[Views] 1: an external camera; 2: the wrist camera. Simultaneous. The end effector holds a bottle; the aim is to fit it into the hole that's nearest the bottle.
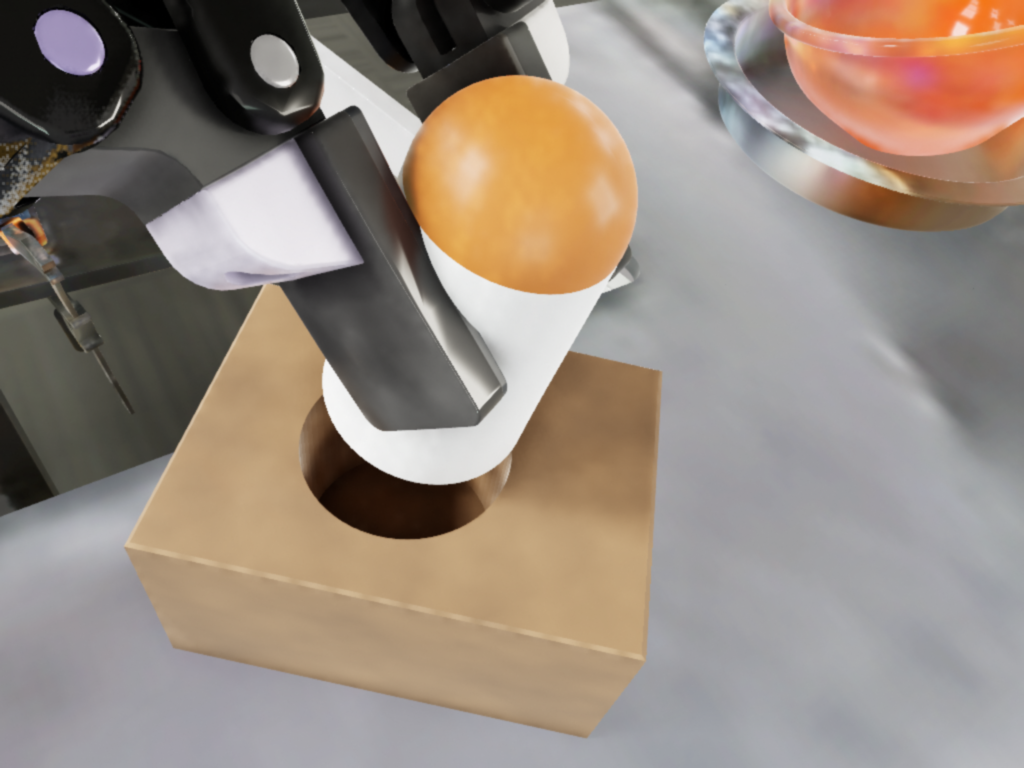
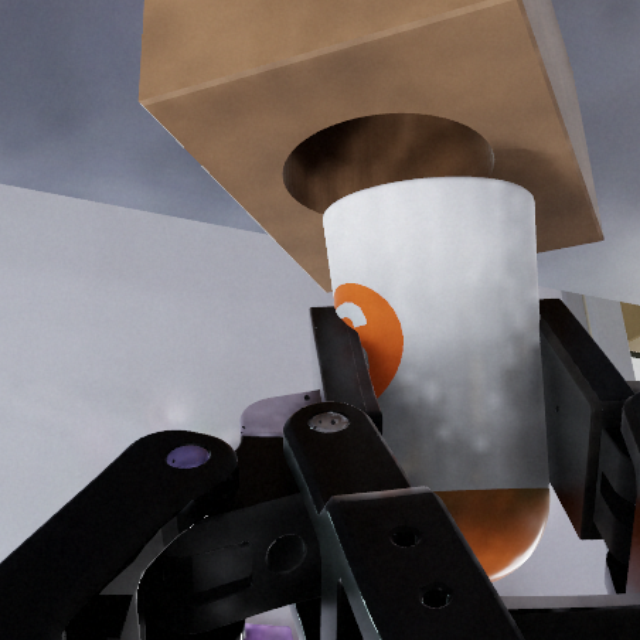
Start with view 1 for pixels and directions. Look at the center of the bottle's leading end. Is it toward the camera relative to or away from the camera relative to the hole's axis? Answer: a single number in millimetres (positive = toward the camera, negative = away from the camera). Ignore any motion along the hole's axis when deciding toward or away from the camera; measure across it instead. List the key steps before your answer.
View 1: leading end at (426, 392), hole at (407, 444)
View 2: leading end at (426, 208), hole at (387, 172)
Let g be the gap along the axis, d the offset away from view 1's camera, and s the offset to the right in view 1
s ≈ 2.4 mm
In view 1 it looks 9.0 mm out along the axis: 0.56 g + 0.83 d - 0.01 s = 9.0
In view 2 it looks 6.6 mm out along the axis: 0.86 g - 0.22 d + 0.46 s = 6.6
Solving: g = 7.8 mm, d = 5.6 mm
So: -5.6

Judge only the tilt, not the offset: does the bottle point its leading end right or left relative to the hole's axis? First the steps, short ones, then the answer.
Leading end at (426, 392)
50 mm back along its center line: (529, 176)
If it were straight, that would be at (452, 136)
The difference has a component of 79.8 px right
At about 8.34 px/mm, that's 79.8 / 8.34 = 9.6 mm
Its rear end leans asin(9.6 / 50) = 11° that way, so its leading end points left
So: left

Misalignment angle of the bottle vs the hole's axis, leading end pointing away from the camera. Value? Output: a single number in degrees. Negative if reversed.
5
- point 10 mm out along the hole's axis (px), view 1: (410, 409)
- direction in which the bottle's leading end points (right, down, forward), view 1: [-0.33, 0.52, 0.79]
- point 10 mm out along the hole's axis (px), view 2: (391, 223)
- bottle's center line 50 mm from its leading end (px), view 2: (454, 518)
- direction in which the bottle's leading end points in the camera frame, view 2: [-0.03, -0.96, 0.27]
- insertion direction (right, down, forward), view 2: [0.00, -0.89, 0.46]
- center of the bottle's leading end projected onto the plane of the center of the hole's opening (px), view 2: (422, 168)
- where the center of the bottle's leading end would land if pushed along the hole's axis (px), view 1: (423, 419)
